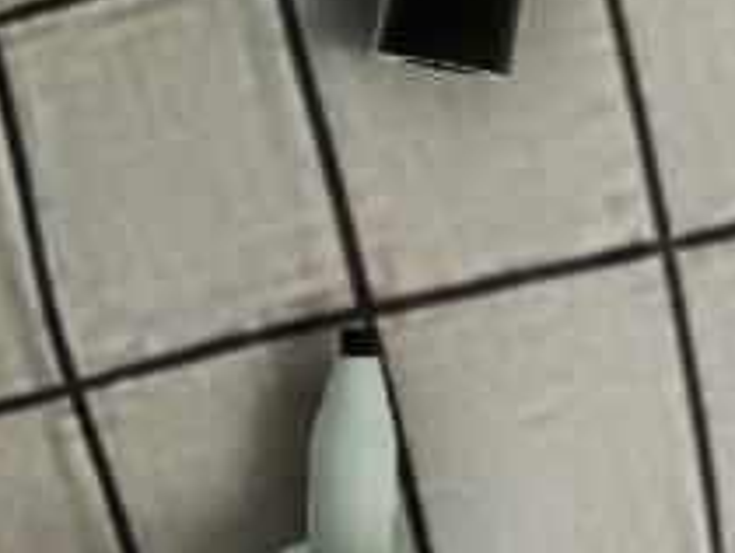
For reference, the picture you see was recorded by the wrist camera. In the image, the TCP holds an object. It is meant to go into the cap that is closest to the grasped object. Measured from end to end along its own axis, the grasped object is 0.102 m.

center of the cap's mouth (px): (441, 67)
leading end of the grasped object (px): (358, 328)
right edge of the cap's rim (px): (487, 75)
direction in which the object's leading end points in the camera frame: [0.04, -0.99, -0.16]
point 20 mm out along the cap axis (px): (410, 241)
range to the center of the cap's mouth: 13.9 cm
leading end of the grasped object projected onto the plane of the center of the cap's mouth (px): (405, 61)
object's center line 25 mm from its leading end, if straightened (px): (322, 530)
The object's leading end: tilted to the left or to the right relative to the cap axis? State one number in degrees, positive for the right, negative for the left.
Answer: -8
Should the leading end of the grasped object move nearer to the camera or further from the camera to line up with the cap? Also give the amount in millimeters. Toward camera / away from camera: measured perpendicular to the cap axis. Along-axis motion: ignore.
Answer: Hard to tell from this view: somewhere between 12.0 mm nearer and 13.0 mm further. A closer look or another angle would help.
